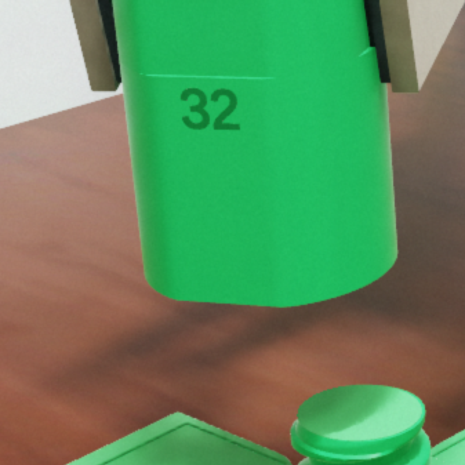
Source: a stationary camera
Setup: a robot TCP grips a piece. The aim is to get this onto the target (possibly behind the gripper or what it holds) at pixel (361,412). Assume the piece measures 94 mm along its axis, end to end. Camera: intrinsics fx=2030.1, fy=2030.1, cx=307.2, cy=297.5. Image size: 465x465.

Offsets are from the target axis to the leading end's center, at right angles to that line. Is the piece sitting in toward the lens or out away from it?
out
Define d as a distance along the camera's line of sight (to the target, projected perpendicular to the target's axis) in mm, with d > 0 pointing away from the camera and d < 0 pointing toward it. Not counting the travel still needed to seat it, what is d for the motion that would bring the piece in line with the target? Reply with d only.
-5.3
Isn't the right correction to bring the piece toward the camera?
Yes
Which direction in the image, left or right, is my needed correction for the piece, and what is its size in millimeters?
Right, 13.6 mm
